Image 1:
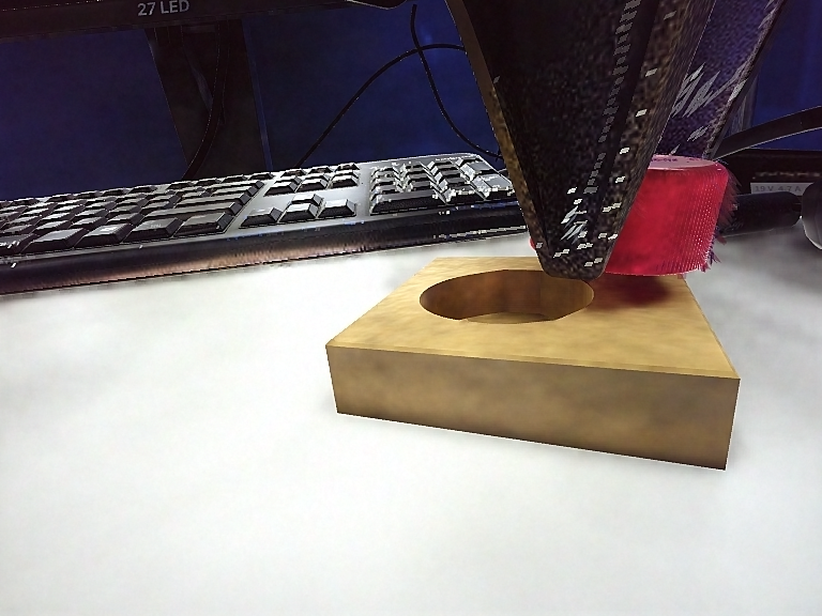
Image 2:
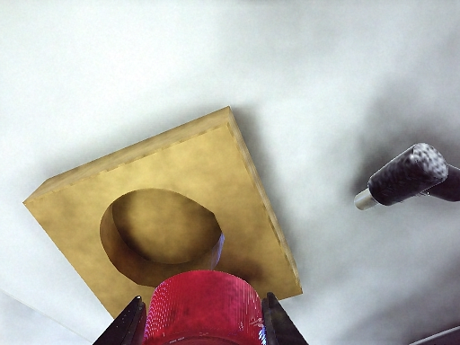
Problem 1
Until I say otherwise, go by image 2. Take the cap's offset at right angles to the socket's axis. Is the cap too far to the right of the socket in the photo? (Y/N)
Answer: Y

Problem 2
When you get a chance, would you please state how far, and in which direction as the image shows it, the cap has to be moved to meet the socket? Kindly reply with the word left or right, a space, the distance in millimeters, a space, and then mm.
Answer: left 16.6 mm

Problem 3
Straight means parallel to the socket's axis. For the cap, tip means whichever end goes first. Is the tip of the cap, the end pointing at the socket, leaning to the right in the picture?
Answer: No

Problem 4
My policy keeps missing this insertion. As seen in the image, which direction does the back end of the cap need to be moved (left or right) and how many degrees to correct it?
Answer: Left, 2.2 degrees

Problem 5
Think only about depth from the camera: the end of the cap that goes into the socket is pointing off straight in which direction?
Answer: Toward the camera

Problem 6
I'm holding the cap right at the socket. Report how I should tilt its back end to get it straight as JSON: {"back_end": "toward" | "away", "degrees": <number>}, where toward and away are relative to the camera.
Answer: {"back_end": "toward", "degrees": 7.0}

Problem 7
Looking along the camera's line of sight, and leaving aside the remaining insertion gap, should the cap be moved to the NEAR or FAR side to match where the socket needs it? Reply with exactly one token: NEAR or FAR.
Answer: NEAR
